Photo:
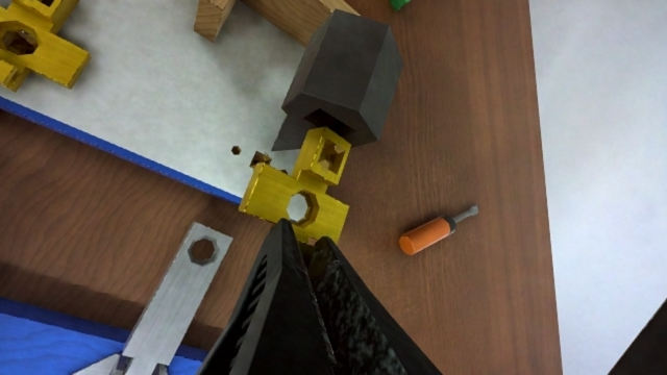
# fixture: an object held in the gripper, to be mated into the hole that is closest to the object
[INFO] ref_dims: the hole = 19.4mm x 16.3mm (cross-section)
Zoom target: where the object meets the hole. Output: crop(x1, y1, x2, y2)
crop(230, 70, 450, 290)
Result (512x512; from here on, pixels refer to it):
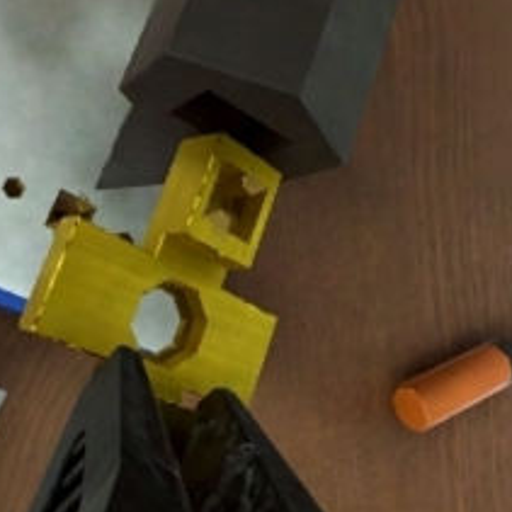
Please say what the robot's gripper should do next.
Turn the object 10 degrees counterclockwise, as seen from its tail end. Move the object 2.2 mm left and 4.6 mm to the near side. Then slide it straight in.
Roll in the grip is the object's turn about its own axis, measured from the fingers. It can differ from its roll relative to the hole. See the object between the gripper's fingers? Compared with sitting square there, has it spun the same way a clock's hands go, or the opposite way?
It has spun the same way as a clock's hands, by 11°.
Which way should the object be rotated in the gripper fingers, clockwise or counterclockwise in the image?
Counterclockwise
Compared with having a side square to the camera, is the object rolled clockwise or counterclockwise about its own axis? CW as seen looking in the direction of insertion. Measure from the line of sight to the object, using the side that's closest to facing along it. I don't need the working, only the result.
clockwise
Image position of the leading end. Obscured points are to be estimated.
(232, 156)
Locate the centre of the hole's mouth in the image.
(230, 127)
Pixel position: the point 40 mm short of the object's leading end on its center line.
(159, 355)
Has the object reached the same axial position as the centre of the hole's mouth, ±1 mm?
no
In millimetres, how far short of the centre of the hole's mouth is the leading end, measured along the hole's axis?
3.3 mm
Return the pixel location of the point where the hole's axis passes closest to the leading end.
(224, 143)
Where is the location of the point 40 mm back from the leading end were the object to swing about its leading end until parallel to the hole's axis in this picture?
(158, 354)
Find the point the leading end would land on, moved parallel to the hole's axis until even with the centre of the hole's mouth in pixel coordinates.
(237, 141)
